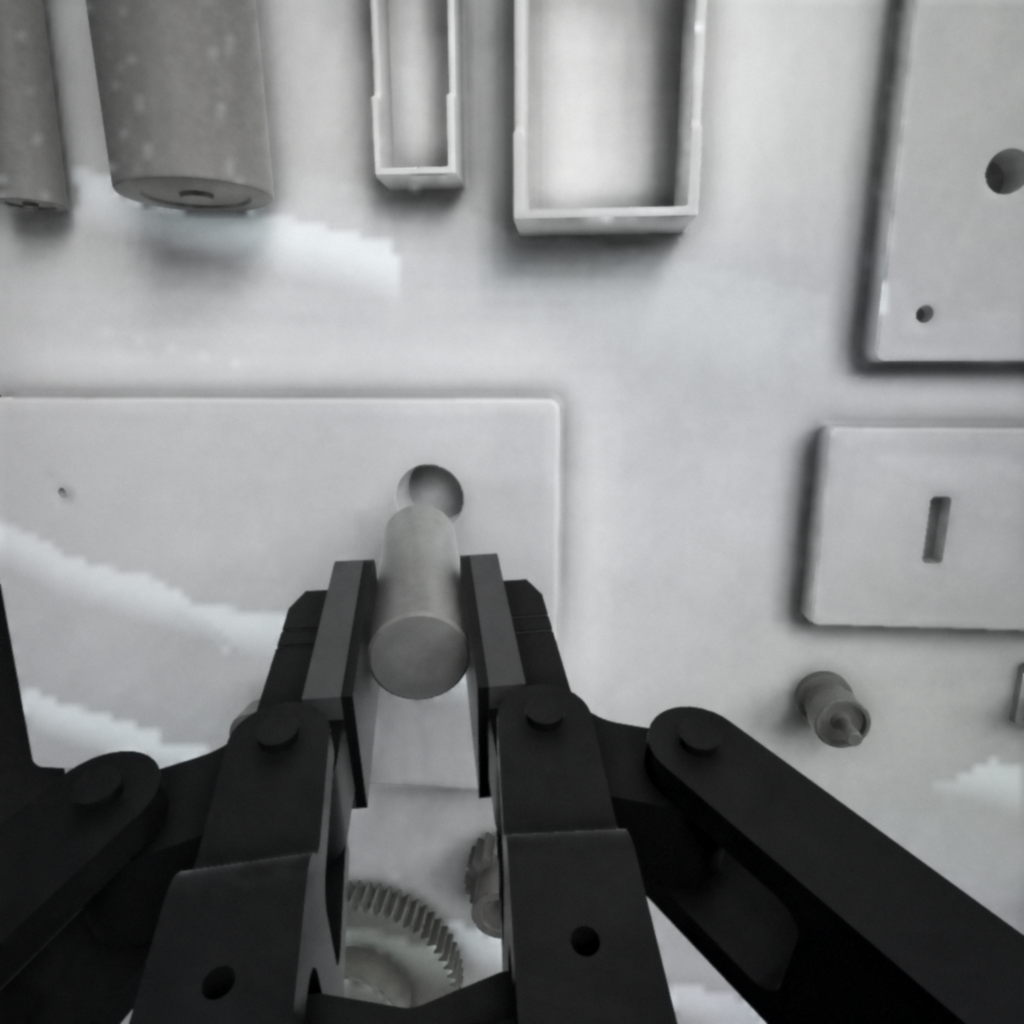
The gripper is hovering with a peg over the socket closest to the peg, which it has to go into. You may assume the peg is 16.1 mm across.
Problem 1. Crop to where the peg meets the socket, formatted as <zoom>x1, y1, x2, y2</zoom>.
<zoom>250, 390, 580, 720</zoom>
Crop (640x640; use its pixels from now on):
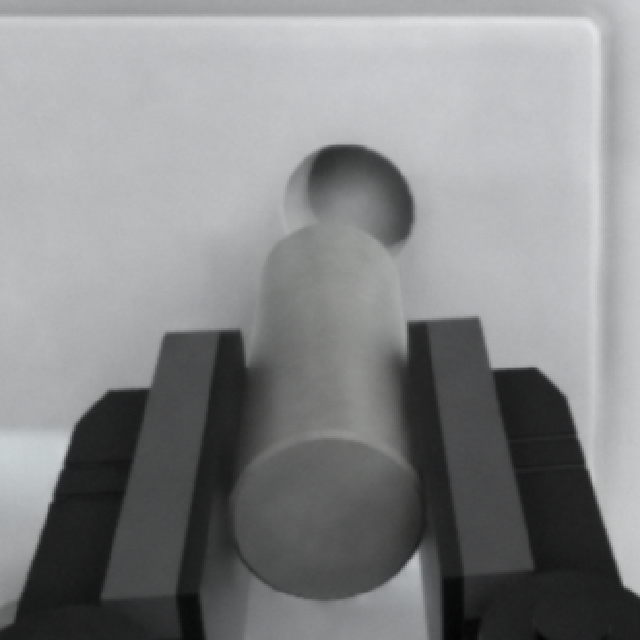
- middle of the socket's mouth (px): (347, 210)
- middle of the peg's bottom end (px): (329, 286)
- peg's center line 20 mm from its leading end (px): (329, 361)
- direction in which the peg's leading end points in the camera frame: [-0.13, -0.35, 0.93]
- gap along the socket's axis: 16 mm
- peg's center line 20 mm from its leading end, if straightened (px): (286, 337)
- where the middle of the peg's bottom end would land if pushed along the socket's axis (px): (356, 254)
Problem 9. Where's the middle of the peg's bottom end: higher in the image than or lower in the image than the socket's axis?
lower
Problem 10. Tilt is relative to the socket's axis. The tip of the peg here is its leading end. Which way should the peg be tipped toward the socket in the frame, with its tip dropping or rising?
dropping
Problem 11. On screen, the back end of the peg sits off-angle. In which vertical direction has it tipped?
Down
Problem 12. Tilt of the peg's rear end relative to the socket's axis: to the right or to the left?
right
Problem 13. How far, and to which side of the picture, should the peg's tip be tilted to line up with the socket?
12° to the right
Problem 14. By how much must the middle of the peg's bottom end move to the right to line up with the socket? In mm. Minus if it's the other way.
-1
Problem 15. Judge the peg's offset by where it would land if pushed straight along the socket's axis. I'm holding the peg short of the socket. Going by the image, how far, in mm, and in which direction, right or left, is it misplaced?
1 mm, right
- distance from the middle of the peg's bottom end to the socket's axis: 6 mm
